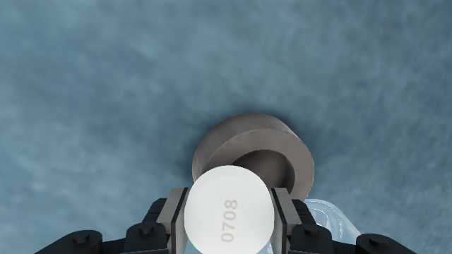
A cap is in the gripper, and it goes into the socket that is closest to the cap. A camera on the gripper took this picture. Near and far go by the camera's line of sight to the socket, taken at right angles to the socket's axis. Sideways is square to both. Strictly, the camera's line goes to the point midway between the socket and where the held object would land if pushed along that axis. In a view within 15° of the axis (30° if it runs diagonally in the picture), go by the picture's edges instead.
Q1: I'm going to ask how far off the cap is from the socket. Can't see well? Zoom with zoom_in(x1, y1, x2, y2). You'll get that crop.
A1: zoom_in(130, 34, 350, 254)
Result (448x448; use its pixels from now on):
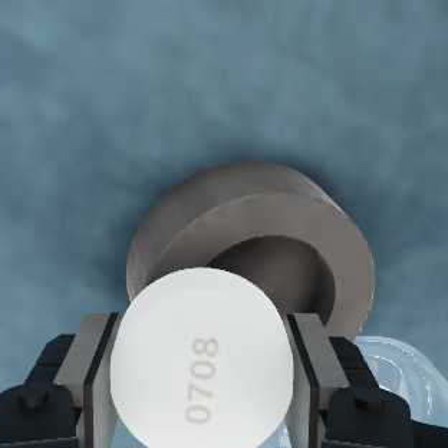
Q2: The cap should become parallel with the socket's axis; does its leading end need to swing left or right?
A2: left
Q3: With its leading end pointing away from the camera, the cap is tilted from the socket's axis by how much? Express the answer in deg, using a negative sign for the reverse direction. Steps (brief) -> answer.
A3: Leading end at (201, 346)
10 mm back along its center line: (201, 366)
If it were straight, that would be at (213, 375)
The difference has a component of 11.6 px toward the camera
At about 3.91 px/mm, that's 11.6 / 3.91 = 3.0 mm
Its back end leans asin(3.0 / 10) = 17° that way, so its leading end points away from the camera
Final answer: 17
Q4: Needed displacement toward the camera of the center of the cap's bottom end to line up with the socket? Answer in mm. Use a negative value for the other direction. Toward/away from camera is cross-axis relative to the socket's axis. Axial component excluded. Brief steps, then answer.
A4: Leading end at (201, 346), socket at (261, 306)
Gap along the axis ≈ 12.0 mm
Pushed straight in, it lands at (189, 315)
Its miss has a component of 24.5 px toward the camera
Scale that way ≈ 3.52 px/mm
Offset = 24.5 / 3.52 = 7.0 mm
Final answer: -7.0
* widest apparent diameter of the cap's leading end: 168 px
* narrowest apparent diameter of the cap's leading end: 157 px
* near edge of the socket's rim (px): (233, 245)
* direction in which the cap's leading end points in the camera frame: [0.01, -0.19, 0.98]
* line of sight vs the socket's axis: 38 deg
